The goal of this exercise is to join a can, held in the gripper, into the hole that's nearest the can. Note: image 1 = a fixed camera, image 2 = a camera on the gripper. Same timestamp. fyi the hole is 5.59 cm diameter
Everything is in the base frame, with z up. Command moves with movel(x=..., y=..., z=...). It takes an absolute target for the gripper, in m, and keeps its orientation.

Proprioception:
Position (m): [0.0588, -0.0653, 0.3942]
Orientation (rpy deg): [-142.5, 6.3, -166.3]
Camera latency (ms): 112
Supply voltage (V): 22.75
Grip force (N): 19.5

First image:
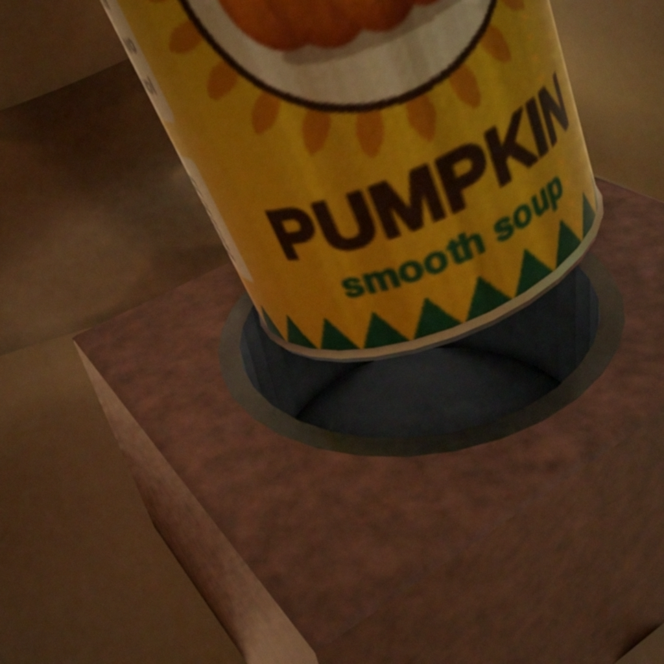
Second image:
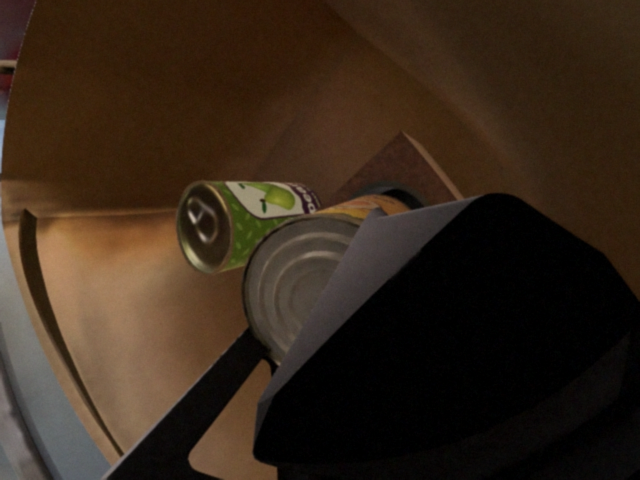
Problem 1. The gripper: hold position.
movel(x=0.0588, y=-0.0653, z=0.3942)
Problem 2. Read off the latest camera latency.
112 ms
